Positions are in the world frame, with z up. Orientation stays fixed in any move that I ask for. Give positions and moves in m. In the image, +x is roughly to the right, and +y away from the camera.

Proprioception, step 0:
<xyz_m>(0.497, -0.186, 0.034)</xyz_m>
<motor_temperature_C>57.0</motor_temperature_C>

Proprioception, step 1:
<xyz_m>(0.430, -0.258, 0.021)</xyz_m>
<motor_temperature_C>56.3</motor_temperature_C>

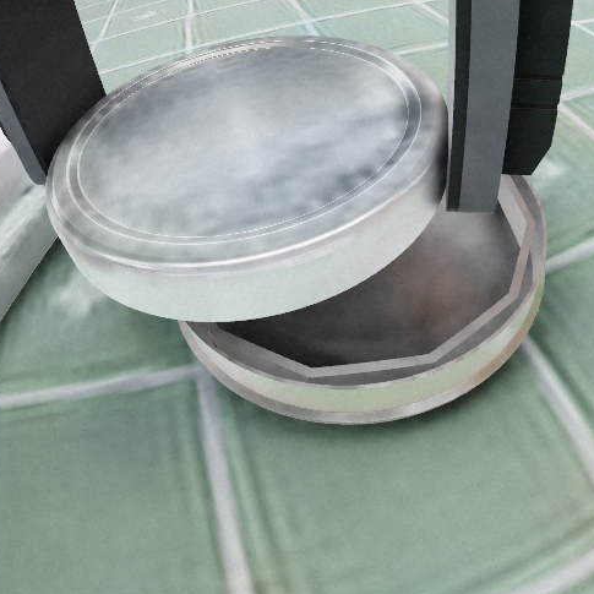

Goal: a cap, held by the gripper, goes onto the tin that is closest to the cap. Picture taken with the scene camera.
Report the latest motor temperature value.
56.3 C
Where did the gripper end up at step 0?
(0.497, -0.186, 0.034)
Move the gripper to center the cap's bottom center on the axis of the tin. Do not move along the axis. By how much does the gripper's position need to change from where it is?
(0.016, -0.009, 0.000)
